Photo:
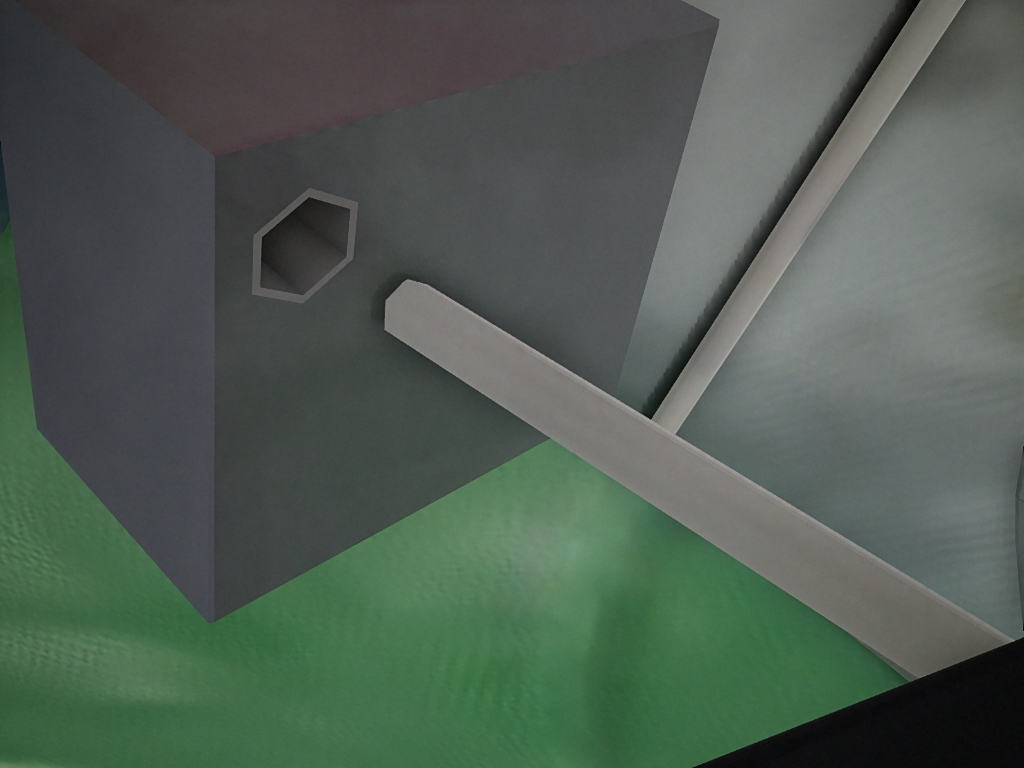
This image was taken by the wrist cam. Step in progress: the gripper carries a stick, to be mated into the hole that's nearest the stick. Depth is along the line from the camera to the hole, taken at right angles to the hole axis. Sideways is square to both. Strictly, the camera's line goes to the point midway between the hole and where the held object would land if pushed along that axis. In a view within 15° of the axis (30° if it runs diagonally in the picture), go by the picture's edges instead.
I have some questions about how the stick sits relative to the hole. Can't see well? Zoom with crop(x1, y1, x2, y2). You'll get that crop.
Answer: crop(180, 0, 810, 630)
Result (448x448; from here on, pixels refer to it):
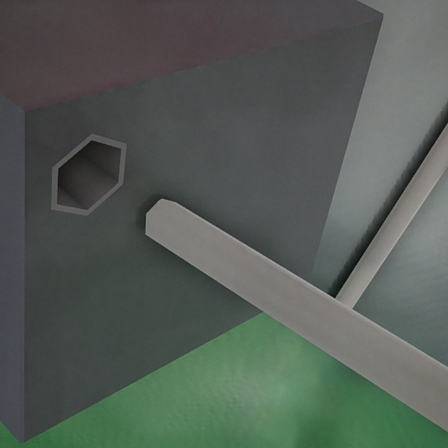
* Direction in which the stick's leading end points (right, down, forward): [-0.72, -0.46, 0.51]
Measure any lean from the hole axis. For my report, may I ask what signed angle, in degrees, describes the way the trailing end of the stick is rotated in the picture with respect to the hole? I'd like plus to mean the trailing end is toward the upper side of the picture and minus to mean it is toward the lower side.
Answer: +5°
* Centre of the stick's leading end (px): (157, 216)
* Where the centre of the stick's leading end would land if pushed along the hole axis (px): (147, 208)
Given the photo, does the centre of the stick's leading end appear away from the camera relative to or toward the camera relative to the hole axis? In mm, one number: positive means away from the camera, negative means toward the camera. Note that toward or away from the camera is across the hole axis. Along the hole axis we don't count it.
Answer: 9
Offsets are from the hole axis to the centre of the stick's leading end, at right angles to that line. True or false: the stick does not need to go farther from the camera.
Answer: True
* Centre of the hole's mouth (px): (89, 176)
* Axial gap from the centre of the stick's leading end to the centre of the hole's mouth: 2 mm
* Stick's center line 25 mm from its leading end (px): (378, 354)
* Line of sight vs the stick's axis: 52°
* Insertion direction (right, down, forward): [-0.69, -0.54, 0.49]
